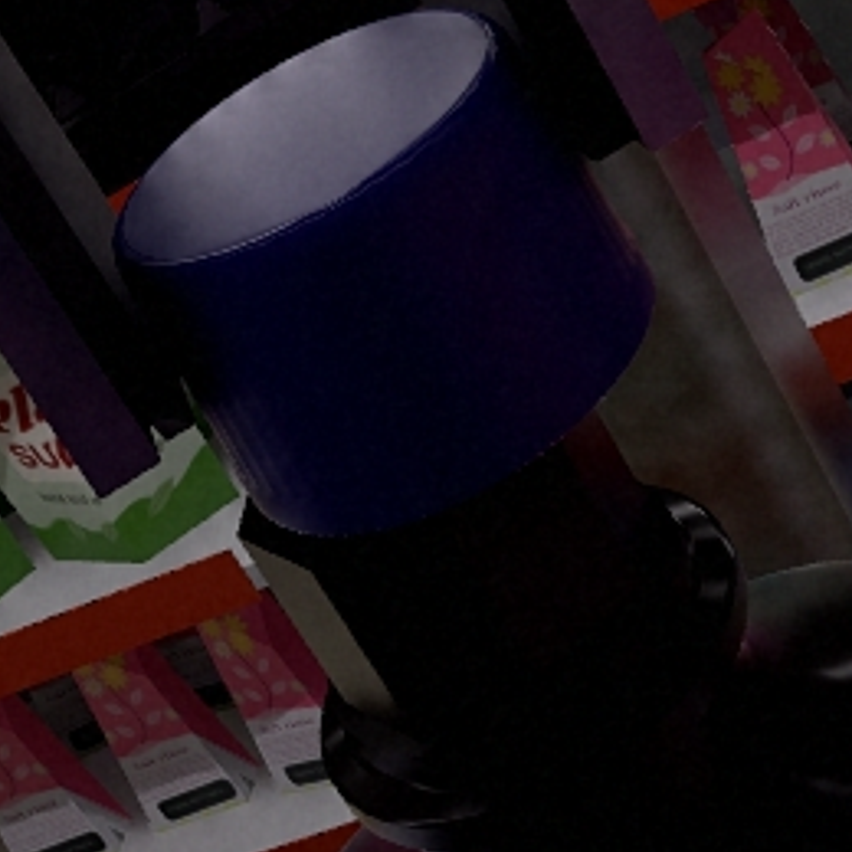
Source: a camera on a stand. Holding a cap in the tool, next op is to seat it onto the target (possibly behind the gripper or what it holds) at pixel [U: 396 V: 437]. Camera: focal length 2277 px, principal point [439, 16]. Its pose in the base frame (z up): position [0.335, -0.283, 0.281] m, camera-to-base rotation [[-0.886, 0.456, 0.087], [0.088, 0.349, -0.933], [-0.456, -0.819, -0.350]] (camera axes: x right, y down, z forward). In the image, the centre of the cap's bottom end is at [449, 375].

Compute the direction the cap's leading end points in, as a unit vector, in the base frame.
[-0.01, 0.01, -1.00]
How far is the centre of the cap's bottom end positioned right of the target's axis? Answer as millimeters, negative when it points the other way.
4.8
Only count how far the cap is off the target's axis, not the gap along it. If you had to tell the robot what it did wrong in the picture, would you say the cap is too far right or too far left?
I'd say it's too far right.
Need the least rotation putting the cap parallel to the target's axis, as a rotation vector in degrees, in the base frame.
[-1, 0, 0]
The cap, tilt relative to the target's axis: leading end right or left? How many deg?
0°
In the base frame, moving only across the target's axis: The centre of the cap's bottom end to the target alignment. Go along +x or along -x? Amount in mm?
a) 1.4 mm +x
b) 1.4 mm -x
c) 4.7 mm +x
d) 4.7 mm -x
c
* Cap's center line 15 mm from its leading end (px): [333, 184]
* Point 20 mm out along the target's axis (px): [240, 183]
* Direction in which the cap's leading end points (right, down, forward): [0.46, 0.82, 0.34]
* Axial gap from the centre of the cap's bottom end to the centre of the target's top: 1.9 mm
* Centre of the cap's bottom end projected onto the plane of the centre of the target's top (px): [463, 398]
